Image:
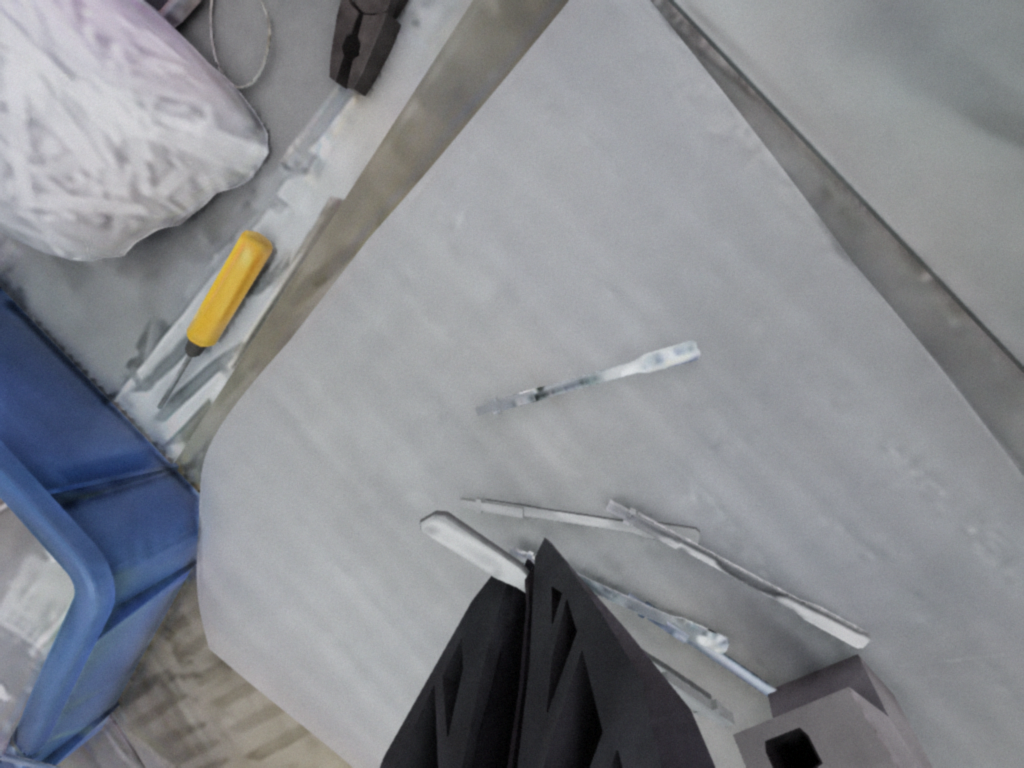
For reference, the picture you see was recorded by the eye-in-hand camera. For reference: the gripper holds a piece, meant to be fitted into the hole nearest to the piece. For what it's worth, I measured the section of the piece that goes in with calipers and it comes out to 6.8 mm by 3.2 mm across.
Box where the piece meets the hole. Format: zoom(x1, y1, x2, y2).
zoom(640, 548, 860, 768)
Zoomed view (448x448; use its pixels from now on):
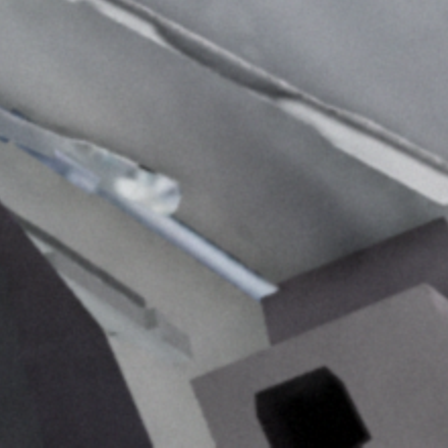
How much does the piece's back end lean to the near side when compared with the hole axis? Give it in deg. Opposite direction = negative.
-4
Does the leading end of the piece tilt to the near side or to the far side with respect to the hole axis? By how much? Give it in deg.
near side, 4 degrees
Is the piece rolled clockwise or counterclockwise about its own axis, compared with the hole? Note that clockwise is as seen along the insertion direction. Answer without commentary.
clockwise
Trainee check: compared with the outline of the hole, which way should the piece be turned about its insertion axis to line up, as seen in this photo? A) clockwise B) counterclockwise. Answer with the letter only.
B
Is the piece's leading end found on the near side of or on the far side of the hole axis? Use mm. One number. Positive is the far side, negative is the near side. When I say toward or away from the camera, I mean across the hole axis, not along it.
+5.4
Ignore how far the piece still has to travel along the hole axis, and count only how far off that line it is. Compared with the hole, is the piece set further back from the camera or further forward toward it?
Further back
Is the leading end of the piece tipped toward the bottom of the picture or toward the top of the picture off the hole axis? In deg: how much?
down, 4 degrees
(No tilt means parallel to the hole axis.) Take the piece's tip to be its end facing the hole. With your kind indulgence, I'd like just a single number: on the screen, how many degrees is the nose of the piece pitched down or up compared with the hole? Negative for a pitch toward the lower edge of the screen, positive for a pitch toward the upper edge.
-4°
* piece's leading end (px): [177, 350]
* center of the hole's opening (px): [308, 418]
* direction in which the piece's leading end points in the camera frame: [0.70, 0.61, 0.37]
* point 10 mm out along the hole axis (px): [277, 403]
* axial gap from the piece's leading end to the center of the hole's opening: 27.2 mm
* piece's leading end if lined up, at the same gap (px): [218, 374]
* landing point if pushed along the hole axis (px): [268, 395]
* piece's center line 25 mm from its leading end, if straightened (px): [76, 299]
